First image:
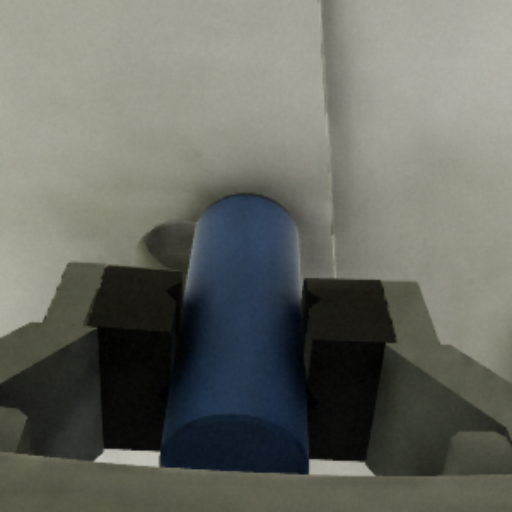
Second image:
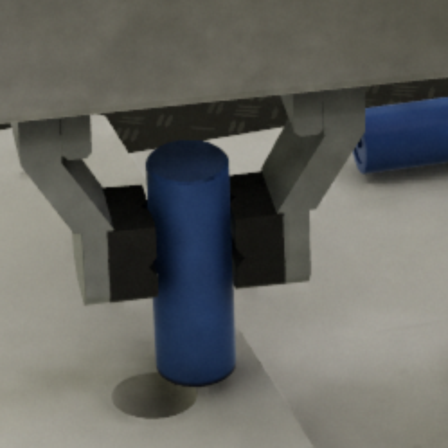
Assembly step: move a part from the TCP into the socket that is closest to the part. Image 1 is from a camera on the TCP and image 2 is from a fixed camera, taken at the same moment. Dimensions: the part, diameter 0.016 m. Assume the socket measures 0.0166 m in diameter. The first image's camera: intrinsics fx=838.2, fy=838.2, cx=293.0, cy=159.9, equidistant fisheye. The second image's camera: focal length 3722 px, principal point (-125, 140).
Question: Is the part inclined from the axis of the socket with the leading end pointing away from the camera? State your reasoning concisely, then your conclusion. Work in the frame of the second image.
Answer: If it were straight, the part would be seen about 58° from end-on
It's seen about 54° from end-on
Its tail end leans 58 - 54 = 4° toward the camera, so its leading end points away from the camera
So: Yes

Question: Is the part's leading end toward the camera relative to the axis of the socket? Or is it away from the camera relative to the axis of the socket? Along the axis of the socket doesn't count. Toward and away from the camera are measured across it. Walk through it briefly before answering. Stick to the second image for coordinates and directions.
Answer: The second image: leading end at (196, 365), socket at (154, 394)
The first image: leading end at (246, 237), socket at (184, 268)
Let g be the gap along the axis, d the offset away from the second image's camera, and s the offset to the right in the second image
s ≈ 8.5 mm
In the second image it looks 5.7 mm out along the axis: 0.84 g + 0.54 d = 5.7
In the first image it looks -6.1 mm out along the axis: 0.49 g - 0.87 d + 0.03 s = -6.1
Solving: g = 1.5 mm, d = 8.2 mm
So: Away

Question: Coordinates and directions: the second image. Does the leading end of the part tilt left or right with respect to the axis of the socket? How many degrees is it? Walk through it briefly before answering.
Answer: Leading end at (196, 365)
30 mm back along its center line: (190, 240)
If it were straight, that would be at (192, 234)
The difference has a component of 2.0 px left
At about 5.13 px/mm, that's 2.0 / 5.13 = 0.4 mm
Its tail end leans asin(0.4 / 30) = 1° that way, so its leading end points right
So: 1° right
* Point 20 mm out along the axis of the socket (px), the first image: (174, 339)
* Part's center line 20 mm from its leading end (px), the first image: (242, 314)
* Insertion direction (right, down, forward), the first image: [-0.05, -0.37, 0.93]
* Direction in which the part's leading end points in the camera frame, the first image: [-0.02, -0.43, 0.90]
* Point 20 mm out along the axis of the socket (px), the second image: (151, 308)
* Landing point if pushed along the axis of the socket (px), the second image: (196, 371)
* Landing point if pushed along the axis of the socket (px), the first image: (246, 233)

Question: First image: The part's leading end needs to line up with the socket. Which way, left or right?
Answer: Left
